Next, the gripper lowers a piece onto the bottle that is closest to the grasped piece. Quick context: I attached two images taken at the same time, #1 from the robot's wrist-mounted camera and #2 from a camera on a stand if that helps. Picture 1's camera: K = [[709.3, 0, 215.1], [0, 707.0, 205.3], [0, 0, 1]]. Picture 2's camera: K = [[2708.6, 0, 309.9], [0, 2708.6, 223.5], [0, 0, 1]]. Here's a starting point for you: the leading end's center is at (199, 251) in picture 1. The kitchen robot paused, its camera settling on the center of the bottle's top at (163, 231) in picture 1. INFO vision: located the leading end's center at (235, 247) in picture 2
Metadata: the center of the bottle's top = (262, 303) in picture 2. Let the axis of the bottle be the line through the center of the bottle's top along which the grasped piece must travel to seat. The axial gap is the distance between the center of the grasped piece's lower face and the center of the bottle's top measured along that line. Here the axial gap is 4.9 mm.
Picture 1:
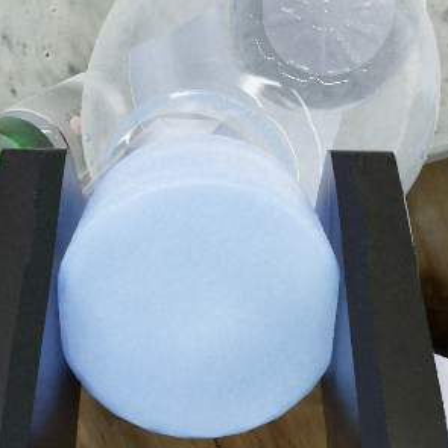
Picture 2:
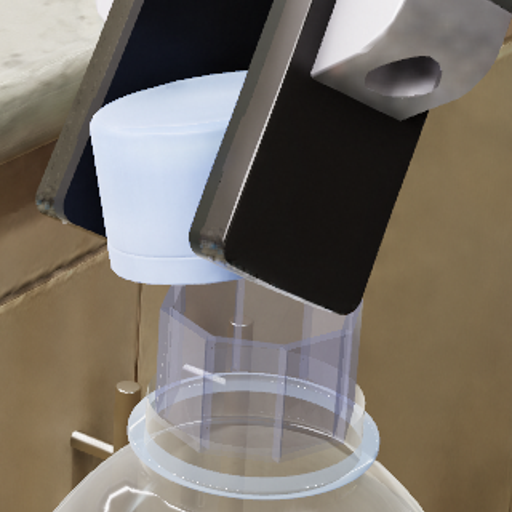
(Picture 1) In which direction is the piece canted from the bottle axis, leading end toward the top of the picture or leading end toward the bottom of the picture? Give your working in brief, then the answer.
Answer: Leading end at (199, 251)
10 mm back along its center line: (199, 283)
If it were straight, that would be at (177, 289)
The difference has a component of 6.9 px toward the top of the picture
At about 7.9 px/mm, that's 6.9 / 7.9 = 0.9 mm
Its back end leans asin(0.9 / 10) = 5° that way, so its leading end points toward the bottom of the picture
Answer: down

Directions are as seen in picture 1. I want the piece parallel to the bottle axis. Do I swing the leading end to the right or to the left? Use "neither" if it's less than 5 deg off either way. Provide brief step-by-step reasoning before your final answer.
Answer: Leading end at (199, 251)
10 mm back along its center line: (199, 283)
If it were straight, that would be at (177, 289)
The difference has a component of 21.7 px to the right
At about 8.72 px/mm, that's 21.7 / 8.72 = 2.5 mm
Its back end leans asin(2.5 / 10) = 14° that way, so its leading end points to the left
Answer: right

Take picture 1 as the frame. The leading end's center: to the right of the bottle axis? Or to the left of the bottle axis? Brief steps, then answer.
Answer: Leading end at (199, 251), bottle at (163, 231)
Gap along the axis ≈ 4.9 mm
Pushed straight on, it lands at (209, 235)
Its miss has a component of 45.6 px to the right
Scale that way ≈ 7.36 px/mm
Offset = 45.6 / 7.36 = 6.2 mm
Answer: right
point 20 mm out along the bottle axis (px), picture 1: (109, 306)
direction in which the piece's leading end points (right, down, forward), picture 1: [-0.02, -0.29, 0.96]
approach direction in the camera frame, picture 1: [0.23, -0.37, 0.90]
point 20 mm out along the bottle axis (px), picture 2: (273, 148)
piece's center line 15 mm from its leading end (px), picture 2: (215, 126)
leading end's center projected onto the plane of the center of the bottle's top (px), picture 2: (232, 284)

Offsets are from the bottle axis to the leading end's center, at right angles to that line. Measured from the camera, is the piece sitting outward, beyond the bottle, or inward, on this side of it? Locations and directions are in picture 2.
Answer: Outward

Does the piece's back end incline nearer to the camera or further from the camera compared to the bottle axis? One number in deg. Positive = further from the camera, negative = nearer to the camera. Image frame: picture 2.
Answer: 9

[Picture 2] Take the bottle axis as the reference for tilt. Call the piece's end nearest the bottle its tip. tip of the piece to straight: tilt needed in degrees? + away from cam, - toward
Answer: +9°
